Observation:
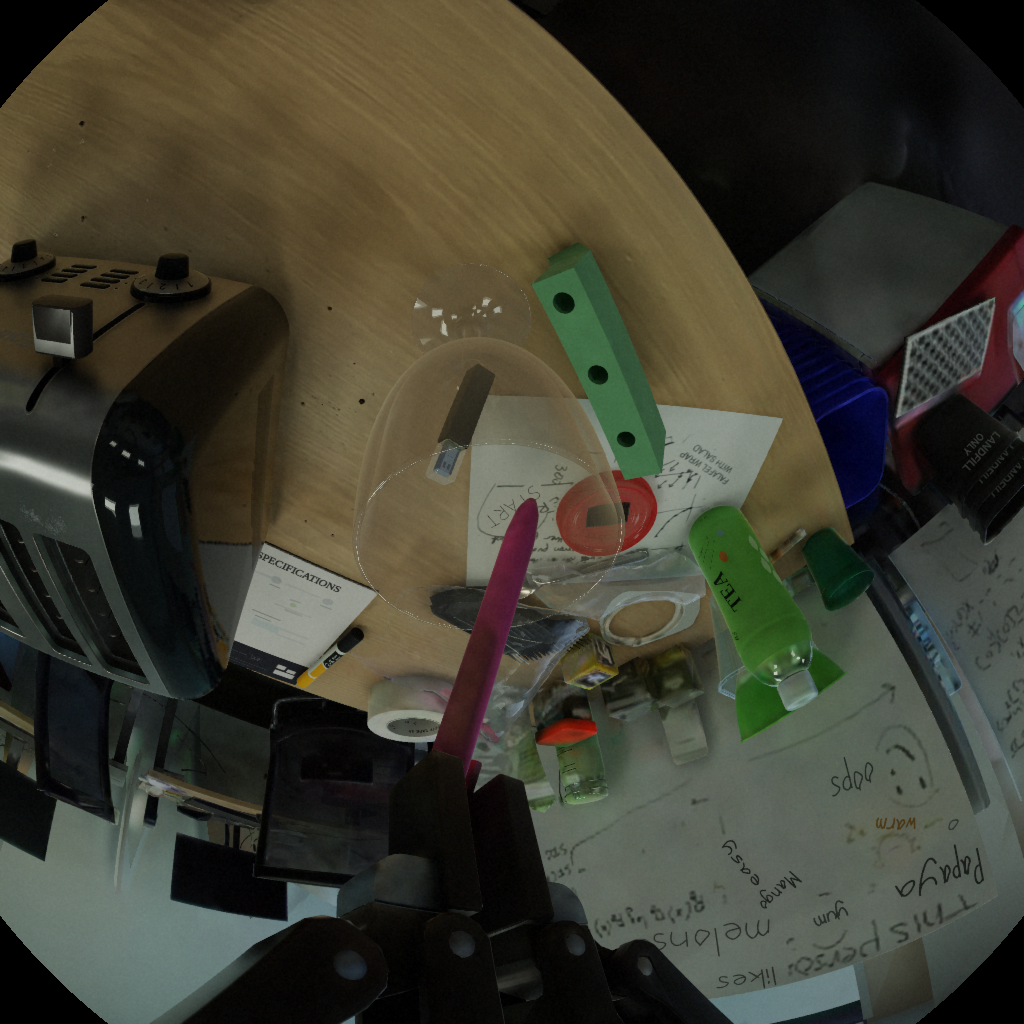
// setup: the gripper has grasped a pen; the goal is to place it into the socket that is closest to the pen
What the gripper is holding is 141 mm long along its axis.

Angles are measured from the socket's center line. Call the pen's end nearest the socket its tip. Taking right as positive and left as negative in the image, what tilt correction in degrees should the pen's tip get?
5°
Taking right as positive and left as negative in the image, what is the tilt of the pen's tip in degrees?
-5°
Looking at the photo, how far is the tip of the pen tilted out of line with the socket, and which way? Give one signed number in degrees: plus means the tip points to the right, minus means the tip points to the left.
-5°
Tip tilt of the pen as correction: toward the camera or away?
As correction, the tip should be tilted 2° away from the camera.
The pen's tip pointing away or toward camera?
toward
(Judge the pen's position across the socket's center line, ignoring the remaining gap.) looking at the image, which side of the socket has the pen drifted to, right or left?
left
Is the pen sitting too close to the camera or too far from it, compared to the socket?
Too close
